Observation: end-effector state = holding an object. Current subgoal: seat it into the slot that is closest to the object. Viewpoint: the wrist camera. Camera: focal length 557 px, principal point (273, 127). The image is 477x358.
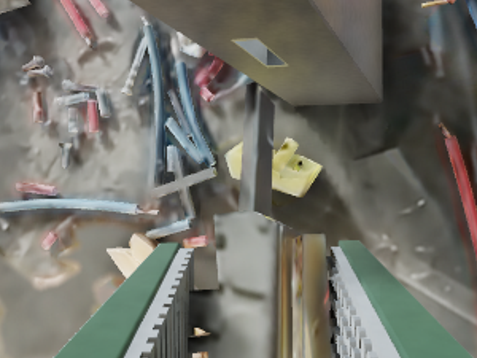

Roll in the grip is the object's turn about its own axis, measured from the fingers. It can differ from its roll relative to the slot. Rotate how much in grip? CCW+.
-15°

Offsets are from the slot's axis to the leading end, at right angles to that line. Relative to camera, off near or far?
Far

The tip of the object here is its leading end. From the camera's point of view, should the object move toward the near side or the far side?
Toward the near side.

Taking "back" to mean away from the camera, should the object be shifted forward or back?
forward

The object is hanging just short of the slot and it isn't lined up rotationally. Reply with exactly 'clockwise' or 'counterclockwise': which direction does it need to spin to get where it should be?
counterclockwise

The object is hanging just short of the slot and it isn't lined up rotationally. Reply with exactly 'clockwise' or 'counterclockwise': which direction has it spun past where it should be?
clockwise

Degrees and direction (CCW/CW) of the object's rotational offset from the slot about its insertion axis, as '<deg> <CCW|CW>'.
4 CW

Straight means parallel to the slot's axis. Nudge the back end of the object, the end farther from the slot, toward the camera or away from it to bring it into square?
Away from it
